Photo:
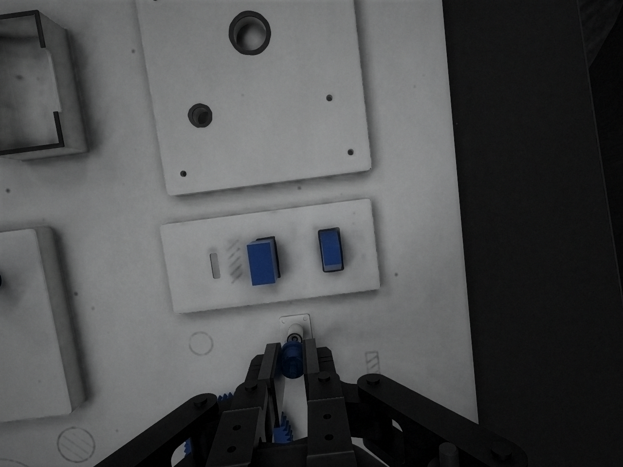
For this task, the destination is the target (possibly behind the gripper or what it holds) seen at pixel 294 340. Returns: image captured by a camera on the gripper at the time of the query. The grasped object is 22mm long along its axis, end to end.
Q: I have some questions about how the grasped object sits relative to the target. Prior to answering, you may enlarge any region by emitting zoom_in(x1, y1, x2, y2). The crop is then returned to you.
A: zoom_in(230, 300, 330, 400)
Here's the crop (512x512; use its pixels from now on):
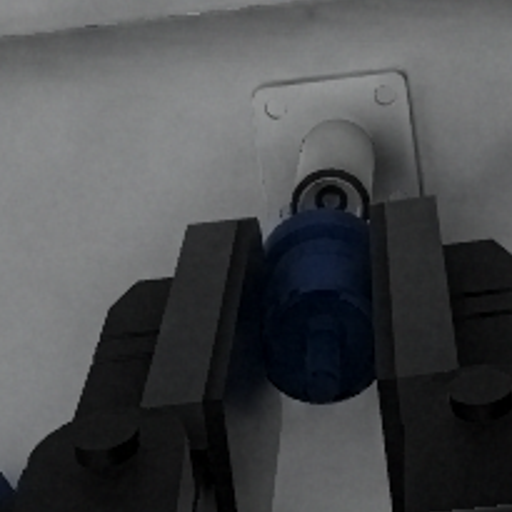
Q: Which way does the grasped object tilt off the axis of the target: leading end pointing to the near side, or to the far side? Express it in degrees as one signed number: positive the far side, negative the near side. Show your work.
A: If it were straight, the grasped object would be seen about 24° from end-on
It's seen about 29° from end-on
Its back end leans 29 - 24 = 5° to the far side, so its leading end points to the near side
So: -5
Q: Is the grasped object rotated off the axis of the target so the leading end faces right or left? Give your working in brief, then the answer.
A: Leading end at (324, 267)
20 mm back along its center line: (322, 378)
If it were straight, that would be at (311, 361)
The difference has a component of 12.7 px right
At about 10.9 px/mm, that's 12.7 / 10.9 = 1.2 mm
Its back end leans asin(1.2 / 20) = 3° that way, so its leading end points left
So: Left
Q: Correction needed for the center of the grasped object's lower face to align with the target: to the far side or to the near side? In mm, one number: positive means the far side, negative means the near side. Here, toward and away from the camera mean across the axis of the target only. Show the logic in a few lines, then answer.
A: Leading end at (324, 267), target at (330, 209)
Gap along the axis ≈ 4.2 mm
Pushed straight on, it lands at (326, 250)
Its miss has a component of 41.1 px to the far side
Scale that way ≈ 9.21 px/mm
Offset = 41.1 / 9.21 = 4.5 mm
So: -4.5
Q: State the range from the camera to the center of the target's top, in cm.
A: 19.9 cm
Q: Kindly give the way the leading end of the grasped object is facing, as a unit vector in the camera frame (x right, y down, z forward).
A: [-0.04, -0.18, 0.98]
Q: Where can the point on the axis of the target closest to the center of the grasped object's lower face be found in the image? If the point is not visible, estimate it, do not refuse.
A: (328, 225)
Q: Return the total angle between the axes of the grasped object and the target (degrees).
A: 6°
